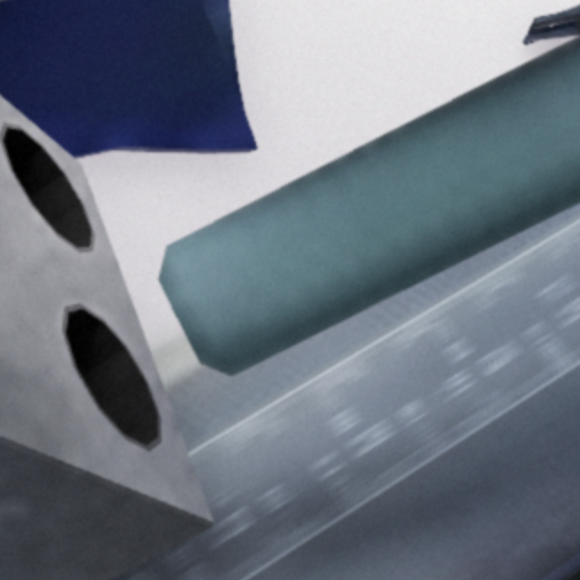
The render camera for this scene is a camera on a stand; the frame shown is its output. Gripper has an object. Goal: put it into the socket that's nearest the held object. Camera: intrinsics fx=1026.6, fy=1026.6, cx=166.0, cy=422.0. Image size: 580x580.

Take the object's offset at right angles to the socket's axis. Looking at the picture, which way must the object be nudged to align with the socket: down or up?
Down
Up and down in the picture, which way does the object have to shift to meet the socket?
Down
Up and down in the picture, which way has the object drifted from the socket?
Up
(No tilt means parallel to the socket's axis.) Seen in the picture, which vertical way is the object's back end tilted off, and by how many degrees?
Down, 5°
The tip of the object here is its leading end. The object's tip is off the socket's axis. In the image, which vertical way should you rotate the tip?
Down
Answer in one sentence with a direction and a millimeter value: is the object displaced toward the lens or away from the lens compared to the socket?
It is displaced 3.0 mm toward the lens.
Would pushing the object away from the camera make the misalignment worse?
No
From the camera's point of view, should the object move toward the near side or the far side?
Toward the far side.
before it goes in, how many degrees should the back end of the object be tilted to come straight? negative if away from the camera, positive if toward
+15°
